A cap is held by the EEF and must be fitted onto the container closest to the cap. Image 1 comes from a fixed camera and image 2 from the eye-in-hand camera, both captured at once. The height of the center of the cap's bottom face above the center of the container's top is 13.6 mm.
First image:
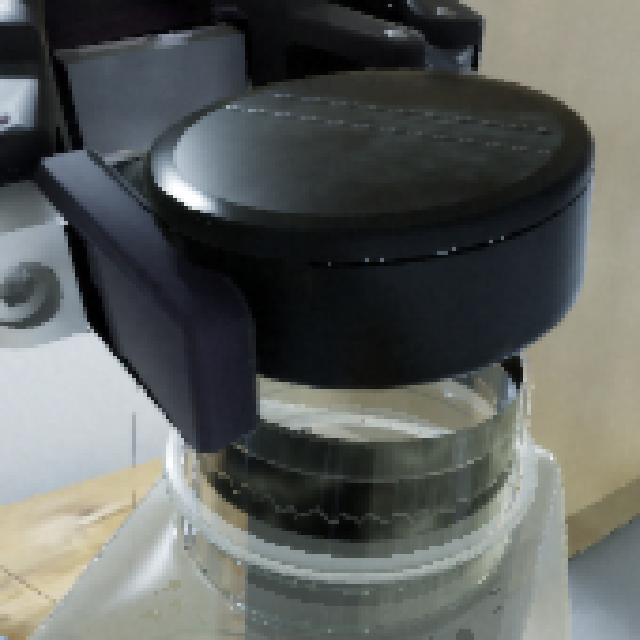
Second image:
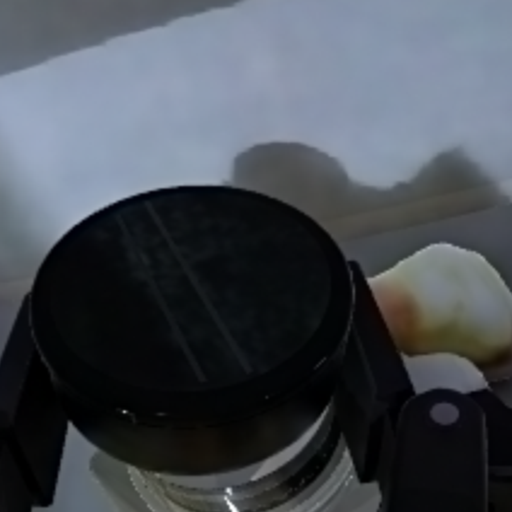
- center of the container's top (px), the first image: (368,349)
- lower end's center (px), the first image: (386,263)
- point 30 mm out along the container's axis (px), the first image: (387,145)
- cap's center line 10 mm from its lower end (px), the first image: (380,198)
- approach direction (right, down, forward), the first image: [-0.14, 0.91, 0.38]
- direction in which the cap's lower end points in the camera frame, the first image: [0.01, 0.83, 0.56]
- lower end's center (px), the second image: (195,348)
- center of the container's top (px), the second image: (221,387)
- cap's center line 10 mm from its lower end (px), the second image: (192,313)
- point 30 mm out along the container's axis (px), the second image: (173,293)
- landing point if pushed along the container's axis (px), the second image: (214,385)
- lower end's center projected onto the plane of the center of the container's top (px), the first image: (377,349)

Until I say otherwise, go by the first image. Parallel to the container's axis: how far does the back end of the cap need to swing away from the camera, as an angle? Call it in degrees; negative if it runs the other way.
10.4

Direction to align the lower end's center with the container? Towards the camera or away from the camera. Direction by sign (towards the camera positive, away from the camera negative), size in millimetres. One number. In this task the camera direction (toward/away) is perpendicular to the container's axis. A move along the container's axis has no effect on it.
0.4
